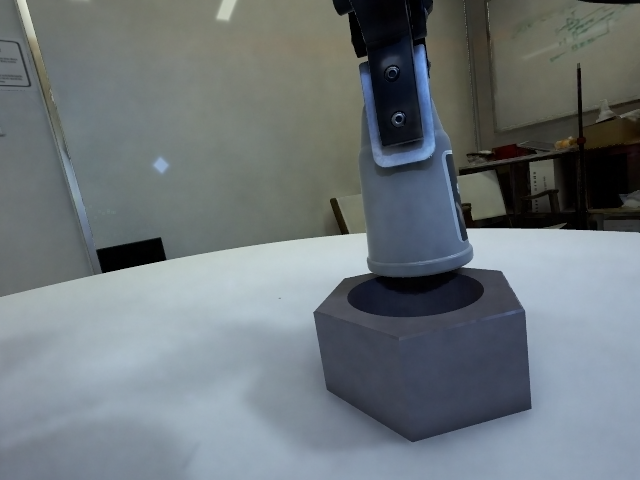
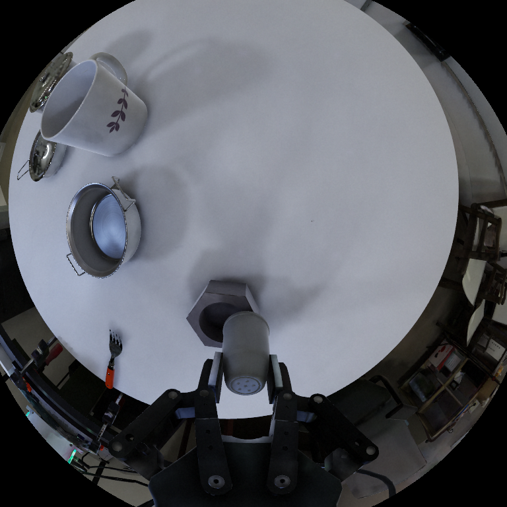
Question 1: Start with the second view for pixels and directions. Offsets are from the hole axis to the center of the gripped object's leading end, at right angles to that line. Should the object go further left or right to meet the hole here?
left

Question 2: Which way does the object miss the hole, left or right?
right

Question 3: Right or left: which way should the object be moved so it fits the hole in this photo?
left

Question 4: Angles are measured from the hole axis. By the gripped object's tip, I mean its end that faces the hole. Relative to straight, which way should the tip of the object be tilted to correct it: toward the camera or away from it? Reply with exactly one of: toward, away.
toward

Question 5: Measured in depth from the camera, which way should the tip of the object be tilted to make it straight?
Toward the camera

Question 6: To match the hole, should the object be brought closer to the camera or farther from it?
Closer
